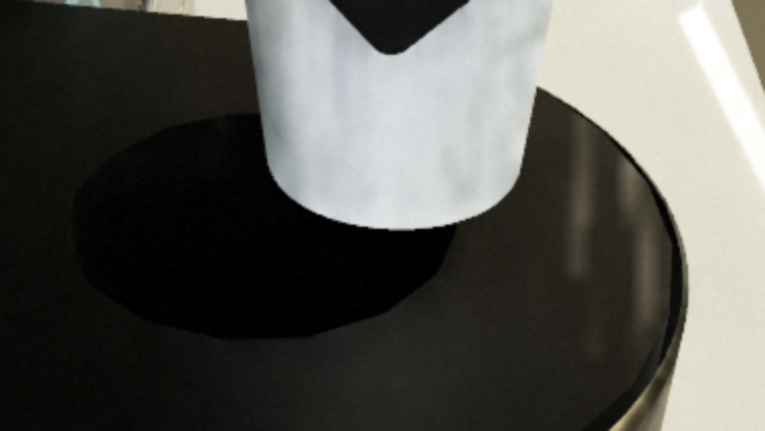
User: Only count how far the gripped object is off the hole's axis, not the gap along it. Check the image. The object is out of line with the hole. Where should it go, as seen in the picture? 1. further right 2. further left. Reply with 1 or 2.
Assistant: 2
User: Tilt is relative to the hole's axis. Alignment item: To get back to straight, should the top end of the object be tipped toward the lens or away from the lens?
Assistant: The top end should be tipped 2° toward the lens.
